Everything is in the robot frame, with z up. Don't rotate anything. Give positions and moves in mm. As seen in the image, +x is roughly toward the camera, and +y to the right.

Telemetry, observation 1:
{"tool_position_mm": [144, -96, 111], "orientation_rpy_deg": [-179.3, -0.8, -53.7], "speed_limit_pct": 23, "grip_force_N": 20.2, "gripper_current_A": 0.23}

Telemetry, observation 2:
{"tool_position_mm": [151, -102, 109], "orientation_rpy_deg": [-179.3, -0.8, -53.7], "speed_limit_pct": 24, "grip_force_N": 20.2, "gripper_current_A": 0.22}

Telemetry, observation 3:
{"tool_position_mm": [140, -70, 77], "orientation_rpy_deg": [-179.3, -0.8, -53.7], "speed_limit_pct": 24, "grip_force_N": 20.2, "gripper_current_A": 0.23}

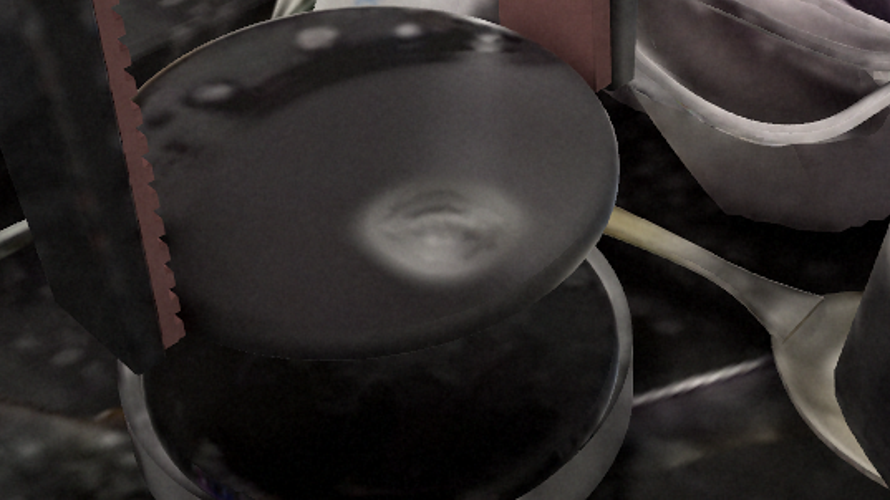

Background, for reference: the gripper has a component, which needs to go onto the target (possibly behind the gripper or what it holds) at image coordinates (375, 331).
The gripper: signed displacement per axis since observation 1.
[-4, 26, -34]
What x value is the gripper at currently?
140
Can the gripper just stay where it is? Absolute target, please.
[140, -70, 77]
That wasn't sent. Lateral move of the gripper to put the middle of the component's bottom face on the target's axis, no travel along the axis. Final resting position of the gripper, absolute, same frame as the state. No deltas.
[134, -70, 77]
